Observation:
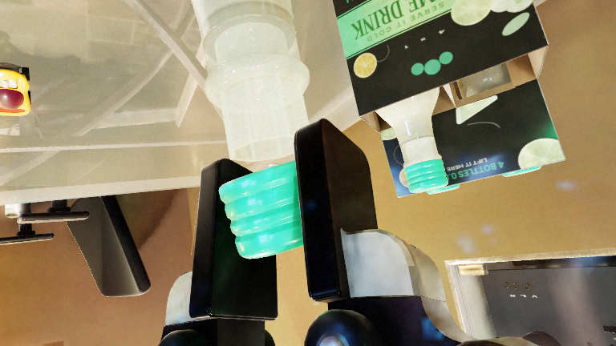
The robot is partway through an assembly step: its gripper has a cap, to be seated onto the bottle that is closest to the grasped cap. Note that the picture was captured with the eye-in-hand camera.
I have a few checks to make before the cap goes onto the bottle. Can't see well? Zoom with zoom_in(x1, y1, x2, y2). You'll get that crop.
zoom_in(180, 80, 360, 260)
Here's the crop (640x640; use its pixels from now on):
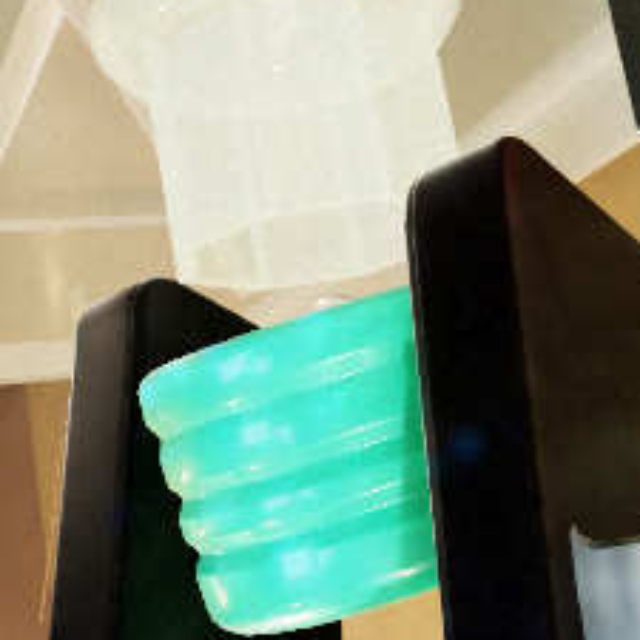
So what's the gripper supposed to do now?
Swing the cap's rear end 7° to the left and 9° nearer to the camera, pivoting on its leading end. Move the cap 2 mm nearer to the camera. Then slide it straight on.
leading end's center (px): [322, 321]
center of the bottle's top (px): [320, 246]
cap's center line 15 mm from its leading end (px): [390, 535]
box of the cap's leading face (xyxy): [134, 261, 503, 380]
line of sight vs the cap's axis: 87°
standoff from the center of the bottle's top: 4 mm
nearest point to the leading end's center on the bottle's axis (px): [332, 312]
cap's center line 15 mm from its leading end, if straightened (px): [362, 544]
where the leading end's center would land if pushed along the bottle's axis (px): [310, 257]
